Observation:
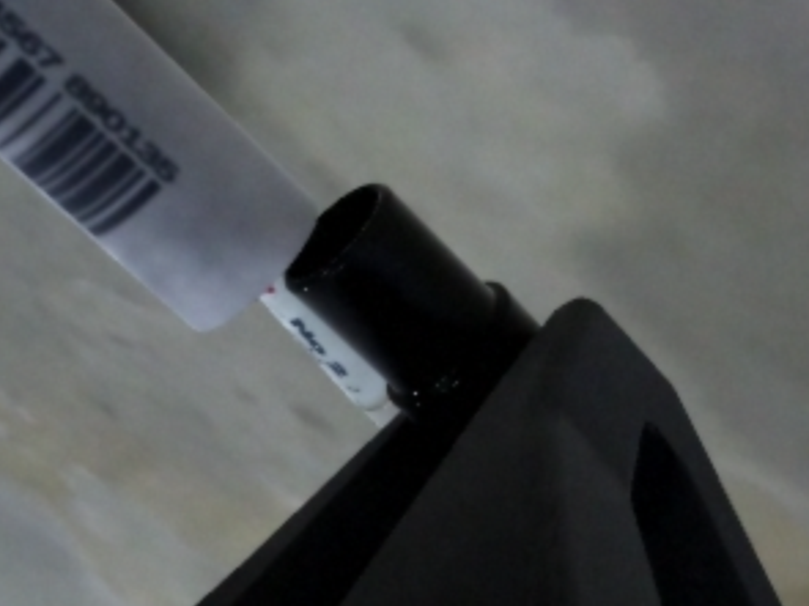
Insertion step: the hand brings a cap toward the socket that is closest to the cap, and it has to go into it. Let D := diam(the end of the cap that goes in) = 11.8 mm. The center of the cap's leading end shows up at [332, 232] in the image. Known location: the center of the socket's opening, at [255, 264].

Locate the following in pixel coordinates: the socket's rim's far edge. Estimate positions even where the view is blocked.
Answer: [241, 248]
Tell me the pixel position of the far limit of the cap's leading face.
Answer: [314, 218]
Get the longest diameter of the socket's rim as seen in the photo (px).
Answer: 151
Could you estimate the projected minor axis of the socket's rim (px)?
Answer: 44
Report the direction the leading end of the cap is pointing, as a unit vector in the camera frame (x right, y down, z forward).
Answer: [-0.65, -0.66, -0.39]
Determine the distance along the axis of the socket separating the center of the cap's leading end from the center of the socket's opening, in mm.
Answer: 2.9
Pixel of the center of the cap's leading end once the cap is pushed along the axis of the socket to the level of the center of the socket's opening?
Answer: [308, 208]
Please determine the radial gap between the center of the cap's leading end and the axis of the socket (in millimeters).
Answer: 6.1
